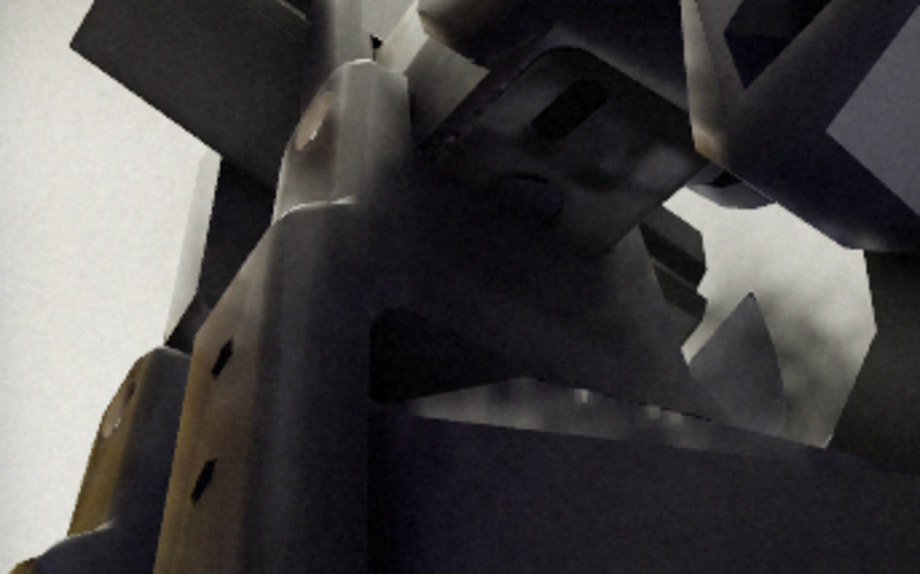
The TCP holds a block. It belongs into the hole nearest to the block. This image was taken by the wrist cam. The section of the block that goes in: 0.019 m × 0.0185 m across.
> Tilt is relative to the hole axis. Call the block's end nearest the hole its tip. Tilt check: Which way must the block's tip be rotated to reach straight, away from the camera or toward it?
The tip must be rotated 7.4° away from the camera.
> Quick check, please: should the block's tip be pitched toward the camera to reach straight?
No
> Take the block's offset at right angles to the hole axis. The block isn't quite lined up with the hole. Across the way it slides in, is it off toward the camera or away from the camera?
away
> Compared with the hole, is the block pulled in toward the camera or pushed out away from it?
Pushed out
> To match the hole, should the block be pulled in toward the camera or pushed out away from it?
Pulled in
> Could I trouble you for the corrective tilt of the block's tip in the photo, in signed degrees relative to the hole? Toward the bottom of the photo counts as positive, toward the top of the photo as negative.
-3.2°
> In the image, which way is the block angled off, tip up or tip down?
Tip down
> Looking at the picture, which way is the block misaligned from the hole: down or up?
Up
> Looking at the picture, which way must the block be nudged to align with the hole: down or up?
Down
